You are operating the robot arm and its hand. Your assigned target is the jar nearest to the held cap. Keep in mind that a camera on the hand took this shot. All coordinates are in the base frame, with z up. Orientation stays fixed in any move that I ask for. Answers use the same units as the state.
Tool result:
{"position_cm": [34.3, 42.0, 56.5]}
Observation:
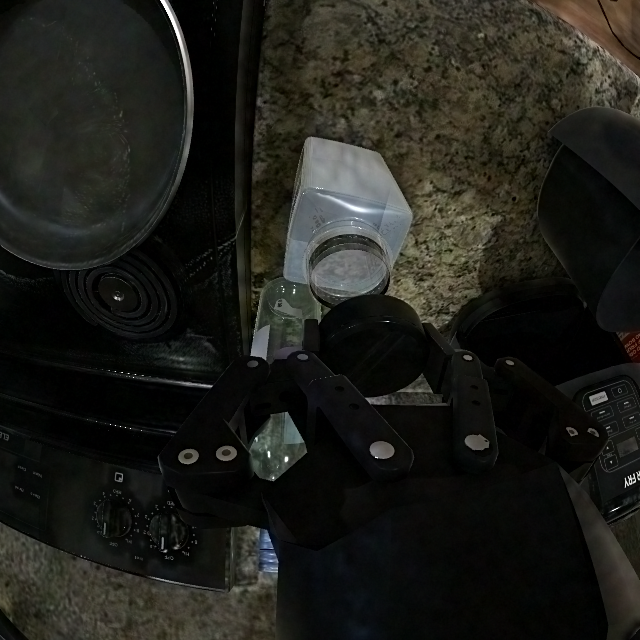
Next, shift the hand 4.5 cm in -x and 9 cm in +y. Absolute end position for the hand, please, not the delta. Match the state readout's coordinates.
[29.8, 51.0, 56.5]
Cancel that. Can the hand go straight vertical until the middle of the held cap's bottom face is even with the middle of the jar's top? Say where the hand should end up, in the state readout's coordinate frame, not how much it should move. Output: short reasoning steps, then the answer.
Now at [34.3, 42.0, 56.5]
Move by [0.0, 0.0, -3.4]
x: 34.3 + 0.0 = 34.3
y: 42.0 + 0.0 = 42.0
z: 56.5 - 3.4 = 53.1
Final answer: [34.3, 42.0, 53.1]
